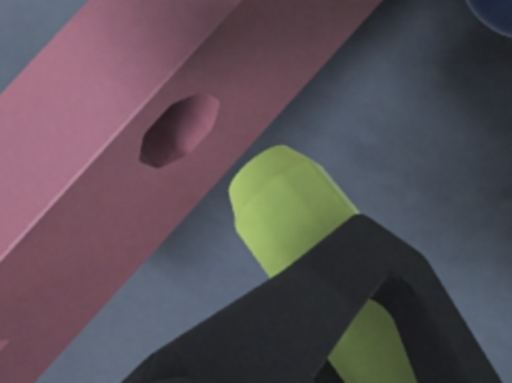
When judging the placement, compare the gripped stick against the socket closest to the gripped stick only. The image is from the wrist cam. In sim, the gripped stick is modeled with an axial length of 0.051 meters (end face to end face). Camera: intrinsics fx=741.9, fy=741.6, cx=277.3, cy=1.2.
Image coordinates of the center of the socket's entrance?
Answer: (180, 130)
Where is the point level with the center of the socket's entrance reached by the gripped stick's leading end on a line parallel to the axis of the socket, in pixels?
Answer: (194, 101)
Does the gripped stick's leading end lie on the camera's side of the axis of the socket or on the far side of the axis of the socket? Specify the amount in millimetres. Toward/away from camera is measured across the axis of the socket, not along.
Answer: Camera's side, 4.7 mm
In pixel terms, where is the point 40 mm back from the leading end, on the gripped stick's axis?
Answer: (404, 359)
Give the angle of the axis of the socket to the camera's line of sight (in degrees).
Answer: 61°
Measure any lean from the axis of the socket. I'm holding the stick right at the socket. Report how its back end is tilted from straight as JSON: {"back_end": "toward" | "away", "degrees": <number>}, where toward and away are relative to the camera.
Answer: {"back_end": "away", "degrees": 3}
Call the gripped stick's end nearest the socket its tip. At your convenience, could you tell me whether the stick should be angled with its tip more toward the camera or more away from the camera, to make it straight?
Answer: Away
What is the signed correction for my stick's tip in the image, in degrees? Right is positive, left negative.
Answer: -5°
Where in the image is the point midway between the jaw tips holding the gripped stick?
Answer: (351, 278)
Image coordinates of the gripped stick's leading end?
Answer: (258, 169)
